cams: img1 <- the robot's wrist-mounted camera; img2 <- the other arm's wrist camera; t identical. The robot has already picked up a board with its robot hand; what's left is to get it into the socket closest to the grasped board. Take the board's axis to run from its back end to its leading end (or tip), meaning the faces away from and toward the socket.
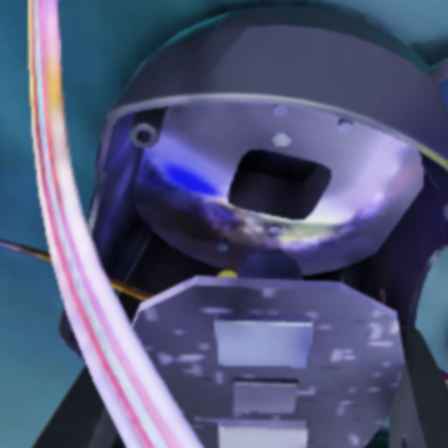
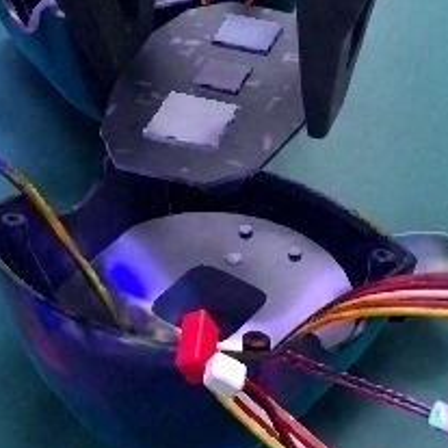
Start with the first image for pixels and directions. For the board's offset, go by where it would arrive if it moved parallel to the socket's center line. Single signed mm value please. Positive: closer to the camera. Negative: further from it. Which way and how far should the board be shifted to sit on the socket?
-9
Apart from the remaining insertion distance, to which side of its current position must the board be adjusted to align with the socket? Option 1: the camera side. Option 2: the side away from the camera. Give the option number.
2
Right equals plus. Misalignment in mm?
-1 mm
